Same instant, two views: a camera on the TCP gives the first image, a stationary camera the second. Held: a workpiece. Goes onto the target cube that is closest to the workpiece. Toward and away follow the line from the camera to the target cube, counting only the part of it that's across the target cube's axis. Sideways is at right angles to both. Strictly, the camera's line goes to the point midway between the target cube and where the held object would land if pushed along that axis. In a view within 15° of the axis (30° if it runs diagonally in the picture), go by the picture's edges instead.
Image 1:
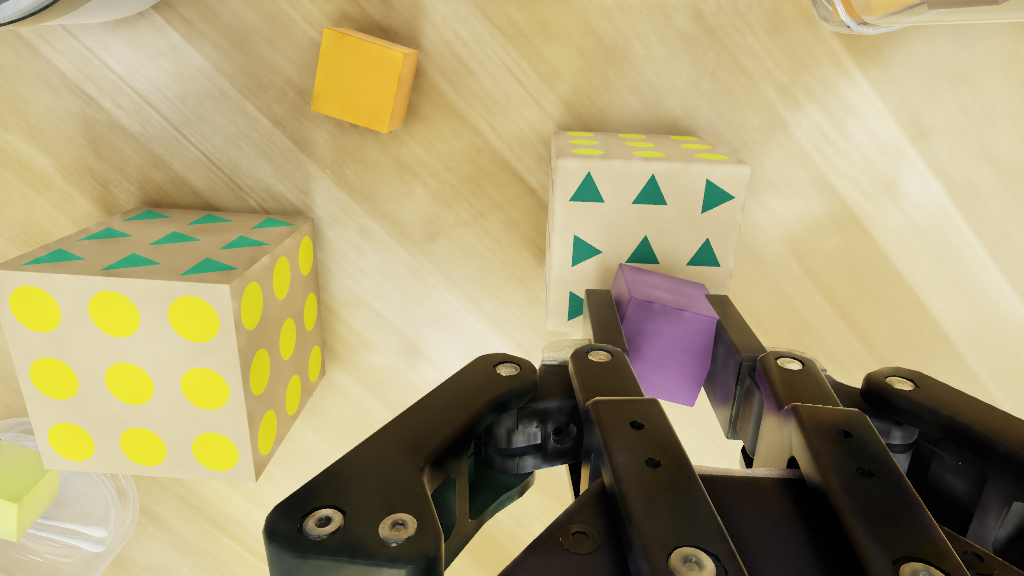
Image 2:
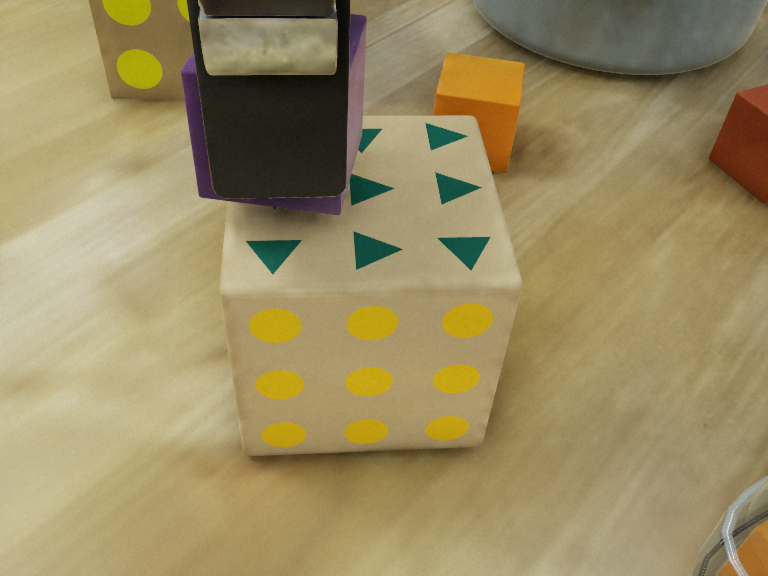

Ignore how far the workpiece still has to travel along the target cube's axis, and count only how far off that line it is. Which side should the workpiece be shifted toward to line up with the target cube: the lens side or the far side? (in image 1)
the lens side
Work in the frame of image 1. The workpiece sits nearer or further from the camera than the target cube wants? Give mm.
Further, 14 mm.
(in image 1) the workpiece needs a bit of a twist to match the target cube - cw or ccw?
ccw
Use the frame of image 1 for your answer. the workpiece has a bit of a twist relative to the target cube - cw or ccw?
cw
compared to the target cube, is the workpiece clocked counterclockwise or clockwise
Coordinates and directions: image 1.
clockwise
